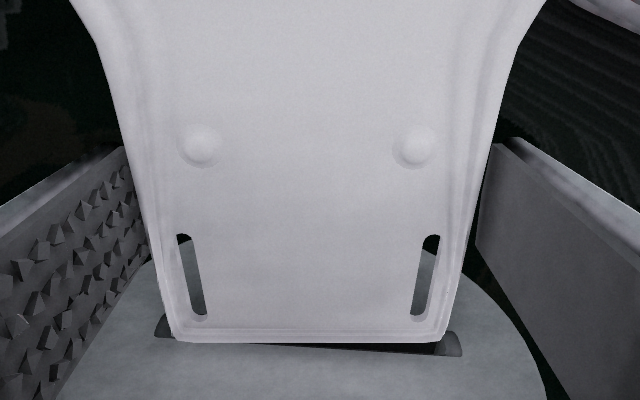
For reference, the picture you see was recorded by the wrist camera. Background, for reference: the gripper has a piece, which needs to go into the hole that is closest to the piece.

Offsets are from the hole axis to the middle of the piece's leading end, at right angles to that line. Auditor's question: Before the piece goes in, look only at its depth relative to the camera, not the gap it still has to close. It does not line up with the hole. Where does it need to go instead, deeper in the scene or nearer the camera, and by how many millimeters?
Deeper in the scene, 2.9 mm
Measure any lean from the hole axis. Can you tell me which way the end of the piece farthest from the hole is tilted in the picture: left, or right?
Left
